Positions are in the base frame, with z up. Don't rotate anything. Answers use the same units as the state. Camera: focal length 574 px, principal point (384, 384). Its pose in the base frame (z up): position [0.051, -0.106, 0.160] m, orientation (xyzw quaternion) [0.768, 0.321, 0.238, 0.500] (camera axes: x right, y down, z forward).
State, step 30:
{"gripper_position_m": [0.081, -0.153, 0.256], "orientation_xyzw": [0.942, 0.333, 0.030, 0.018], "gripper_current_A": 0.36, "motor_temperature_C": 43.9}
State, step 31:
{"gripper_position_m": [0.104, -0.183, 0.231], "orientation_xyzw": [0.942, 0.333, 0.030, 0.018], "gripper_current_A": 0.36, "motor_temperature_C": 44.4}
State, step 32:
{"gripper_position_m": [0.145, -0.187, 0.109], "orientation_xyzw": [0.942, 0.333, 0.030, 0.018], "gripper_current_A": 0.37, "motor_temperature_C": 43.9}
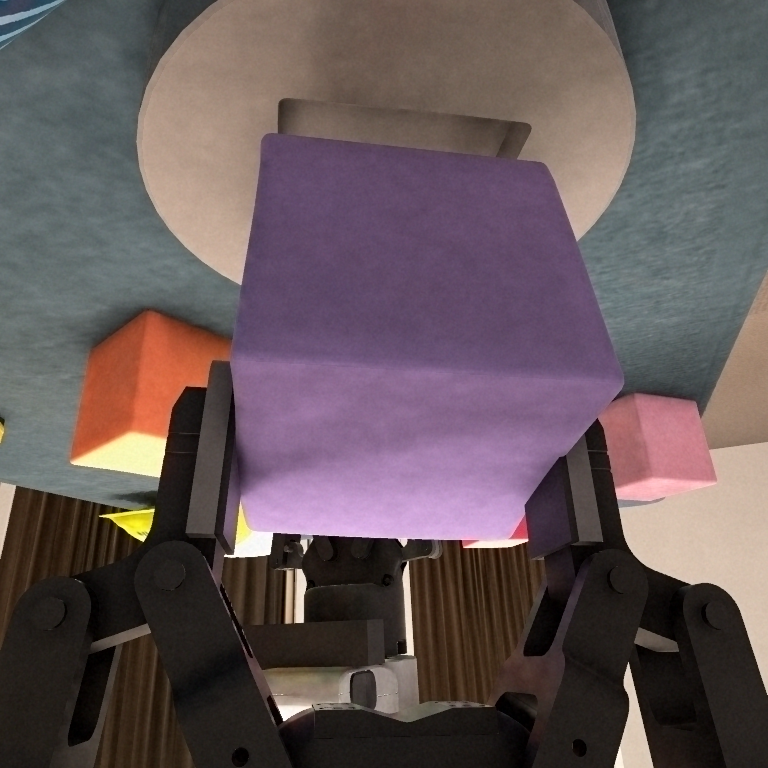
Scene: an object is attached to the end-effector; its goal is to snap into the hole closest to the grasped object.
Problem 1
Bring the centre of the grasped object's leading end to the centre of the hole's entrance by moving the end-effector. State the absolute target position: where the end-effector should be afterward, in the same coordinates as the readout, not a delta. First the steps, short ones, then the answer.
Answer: Now at [0.145, -0.187, 0.109]
Move by [0.010, -0.008, -0.032]
x: 0.145 + 0.010 = 0.155
y: -0.187 - 0.008 = -0.195
z: 0.109 - 0.032 = 0.077
=> [0.155, -0.195, 0.077]
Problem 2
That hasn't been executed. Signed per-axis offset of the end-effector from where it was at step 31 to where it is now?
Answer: [0.041, -0.004, -0.122]
